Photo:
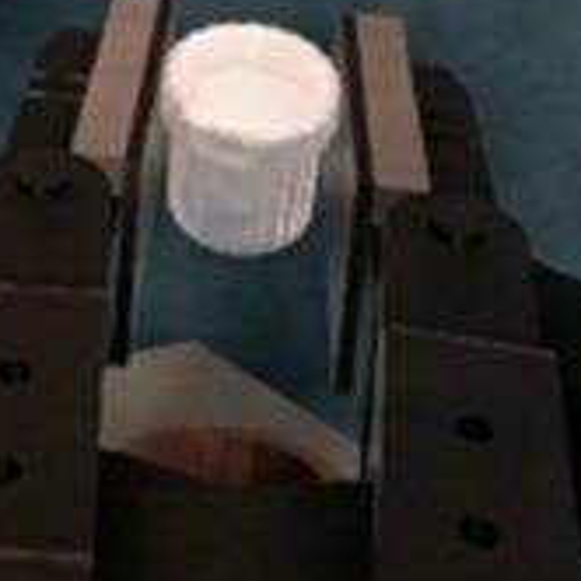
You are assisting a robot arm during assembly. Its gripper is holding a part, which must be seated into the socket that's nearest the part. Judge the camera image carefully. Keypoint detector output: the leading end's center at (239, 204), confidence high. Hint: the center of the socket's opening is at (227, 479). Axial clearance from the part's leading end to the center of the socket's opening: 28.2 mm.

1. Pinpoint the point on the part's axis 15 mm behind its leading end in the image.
(249, 96)
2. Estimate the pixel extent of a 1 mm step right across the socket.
9.4
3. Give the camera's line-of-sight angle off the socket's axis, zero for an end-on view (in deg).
65°
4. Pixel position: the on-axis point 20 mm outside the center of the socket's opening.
(239, 290)
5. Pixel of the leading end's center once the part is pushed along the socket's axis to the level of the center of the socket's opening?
(223, 465)
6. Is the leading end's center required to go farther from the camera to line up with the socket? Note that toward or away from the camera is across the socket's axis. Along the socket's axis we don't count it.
no
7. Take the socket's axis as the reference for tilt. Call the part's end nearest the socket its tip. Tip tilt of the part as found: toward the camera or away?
As found, the tip is tilted 27° away from the camera.
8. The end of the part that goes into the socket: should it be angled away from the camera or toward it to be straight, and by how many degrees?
Toward the camera, 27°
